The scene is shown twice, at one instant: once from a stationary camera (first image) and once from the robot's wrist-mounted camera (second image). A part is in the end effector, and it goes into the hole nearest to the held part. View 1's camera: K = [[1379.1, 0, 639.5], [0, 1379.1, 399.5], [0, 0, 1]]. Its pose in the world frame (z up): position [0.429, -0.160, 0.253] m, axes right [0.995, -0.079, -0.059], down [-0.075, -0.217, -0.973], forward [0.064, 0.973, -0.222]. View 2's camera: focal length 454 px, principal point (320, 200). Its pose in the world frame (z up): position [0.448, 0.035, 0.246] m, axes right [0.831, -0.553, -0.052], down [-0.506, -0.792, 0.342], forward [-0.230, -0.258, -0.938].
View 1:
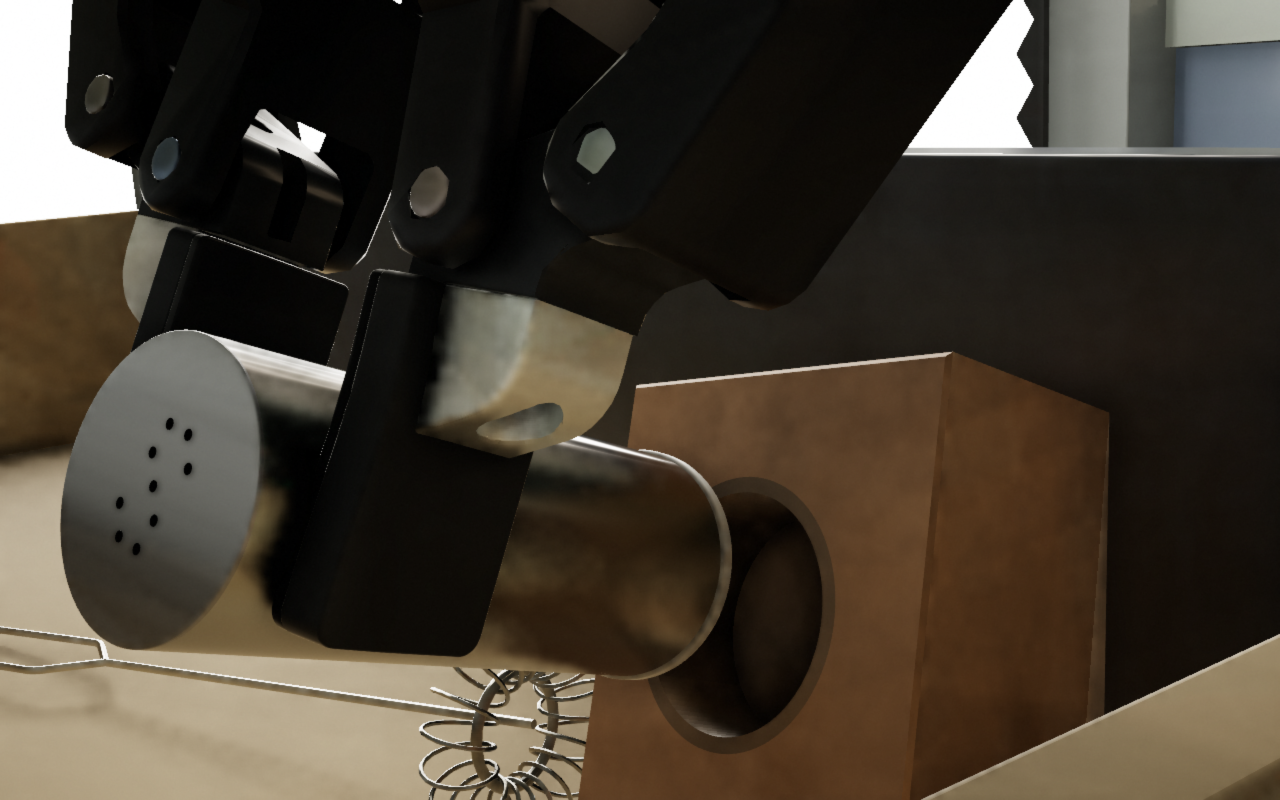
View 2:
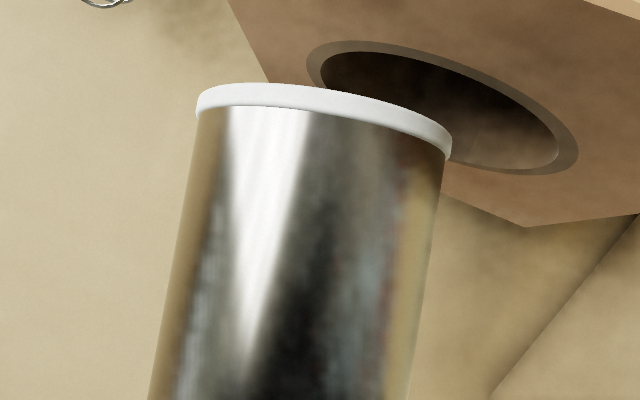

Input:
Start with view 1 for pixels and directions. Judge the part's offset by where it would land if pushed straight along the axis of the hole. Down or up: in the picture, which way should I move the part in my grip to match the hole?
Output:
down
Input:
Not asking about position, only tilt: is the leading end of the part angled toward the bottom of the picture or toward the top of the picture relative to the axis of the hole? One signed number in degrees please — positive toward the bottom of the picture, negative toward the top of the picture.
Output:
-1
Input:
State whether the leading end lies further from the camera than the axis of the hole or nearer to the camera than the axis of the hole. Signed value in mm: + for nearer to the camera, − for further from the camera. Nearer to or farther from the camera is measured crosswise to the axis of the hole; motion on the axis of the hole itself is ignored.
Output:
-12.9
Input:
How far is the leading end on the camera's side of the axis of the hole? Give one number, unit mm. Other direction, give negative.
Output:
-12.9
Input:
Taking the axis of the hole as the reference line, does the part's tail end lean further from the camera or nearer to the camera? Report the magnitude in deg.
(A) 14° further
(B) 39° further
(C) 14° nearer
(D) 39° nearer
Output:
C
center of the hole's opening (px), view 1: (731, 612)
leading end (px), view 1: (636, 564)
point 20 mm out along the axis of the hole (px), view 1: (620, 592)
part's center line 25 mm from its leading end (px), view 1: (521, 544)
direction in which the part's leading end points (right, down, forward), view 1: [0.59, 0.20, 0.78]
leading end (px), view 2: (324, 125)
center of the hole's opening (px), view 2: (430, 118)
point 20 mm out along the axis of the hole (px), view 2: (374, 248)
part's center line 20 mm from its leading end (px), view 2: (299, 275)
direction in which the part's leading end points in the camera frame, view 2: [0.16, -0.98, 0.06]
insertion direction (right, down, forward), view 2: [0.40, -0.91, 0.07]
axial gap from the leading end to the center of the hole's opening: 7.8 mm
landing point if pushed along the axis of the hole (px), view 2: (348, 72)
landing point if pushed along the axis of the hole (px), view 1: (677, 572)
